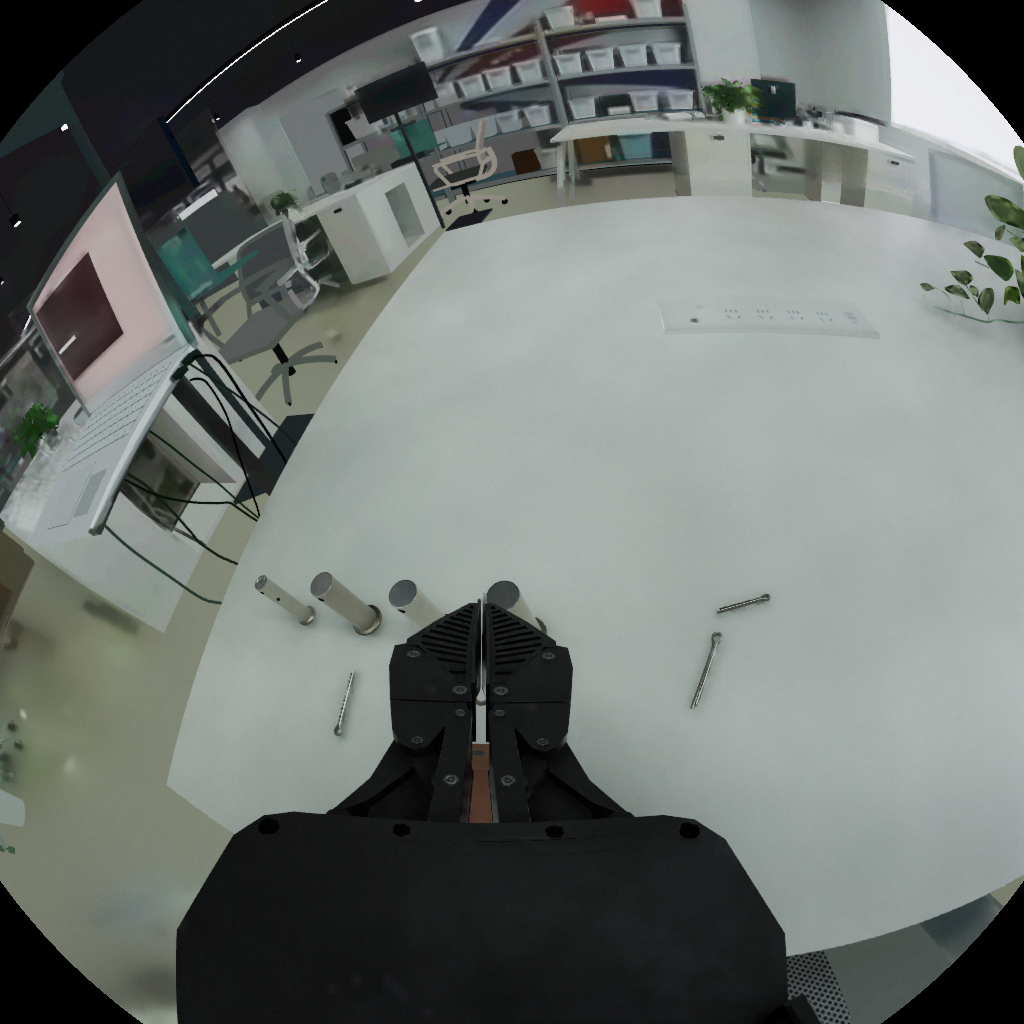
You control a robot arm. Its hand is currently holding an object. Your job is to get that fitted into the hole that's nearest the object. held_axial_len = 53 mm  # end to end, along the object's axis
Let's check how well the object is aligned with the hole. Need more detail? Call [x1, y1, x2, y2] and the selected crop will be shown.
[380, 620, 550, 790]
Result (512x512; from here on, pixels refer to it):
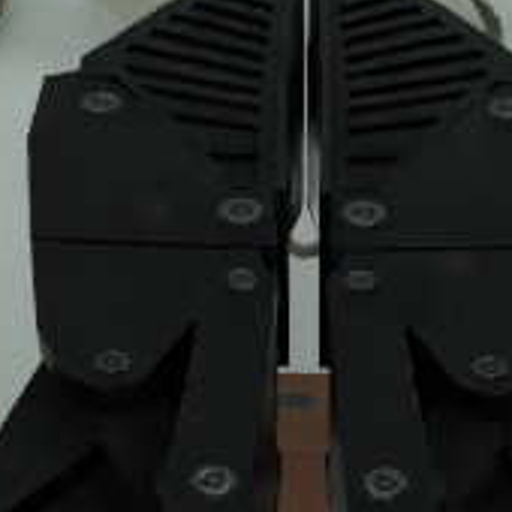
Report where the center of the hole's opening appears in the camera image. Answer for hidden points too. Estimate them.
(286, 399)
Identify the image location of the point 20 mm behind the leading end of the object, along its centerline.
(305, 134)
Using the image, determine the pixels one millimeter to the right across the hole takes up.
6.3
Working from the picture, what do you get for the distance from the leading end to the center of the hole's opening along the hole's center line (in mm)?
25
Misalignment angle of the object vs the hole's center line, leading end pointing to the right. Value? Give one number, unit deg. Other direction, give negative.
0
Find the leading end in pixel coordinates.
(305, 258)
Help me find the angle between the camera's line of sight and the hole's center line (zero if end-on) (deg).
66
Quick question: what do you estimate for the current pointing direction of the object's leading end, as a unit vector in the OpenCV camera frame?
[-0.01, 0.98, -0.18]
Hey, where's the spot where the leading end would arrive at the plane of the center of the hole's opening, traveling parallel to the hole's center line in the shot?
(305, 401)
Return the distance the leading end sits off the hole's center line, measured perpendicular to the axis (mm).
3
